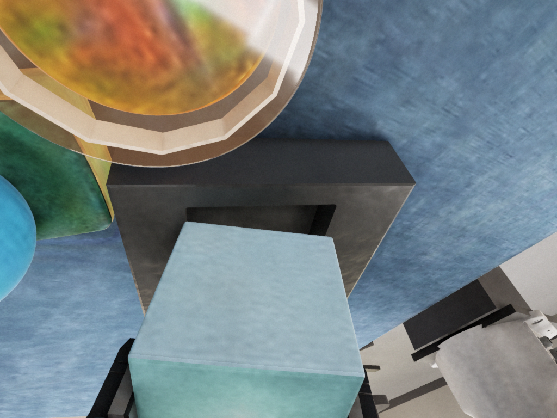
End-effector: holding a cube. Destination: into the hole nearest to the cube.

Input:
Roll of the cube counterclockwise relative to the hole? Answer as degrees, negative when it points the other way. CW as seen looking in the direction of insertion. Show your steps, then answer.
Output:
Across its leading end, its midline runs from [184, 276] to [318, 290]
Matched to the hole, that would run from [184, 276] to [318, 290]
So it's rolled about 0°
=> 0
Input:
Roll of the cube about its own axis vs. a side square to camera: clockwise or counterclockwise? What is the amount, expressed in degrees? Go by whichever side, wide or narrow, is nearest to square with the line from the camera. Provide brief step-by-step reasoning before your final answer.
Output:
Across its leading end, its midline runs from [184, 276] to [318, 290]
Square to the camera, that would run from [184, 277] to [318, 289]
So it's rolled about 1° clockwise
=> 1 deg clockwise
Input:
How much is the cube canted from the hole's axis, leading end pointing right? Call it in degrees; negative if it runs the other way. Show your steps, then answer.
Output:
Leading end at [252, 283]
50 mm back along its center line: [243, 373]
If it were straight, that would be at [266, 386]
The difference has a component of 19.8 px left
At about 2.45 px/mm, that's 19.8 / 2.45 = 8.1 mm
Its rear end leans asin(8.1 / 50) = 9° that way, so its leading end points right
=> 9
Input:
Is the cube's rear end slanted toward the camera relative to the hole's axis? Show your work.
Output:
If it were straight, the cube would be seen about 60° from end-on
It's seen about 44° from end-on
Its rear end leans 60 - 44 = 16° toward the camera, so its leading end points away from the camera
=> yes
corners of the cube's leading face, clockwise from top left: [182, 219], [333, 235], [306, 333], [185, 323]
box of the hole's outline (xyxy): [183, 204, 337, 293]
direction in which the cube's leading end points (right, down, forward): [0.00, -0.52, 0.85]
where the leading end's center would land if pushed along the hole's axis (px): [247, 252]
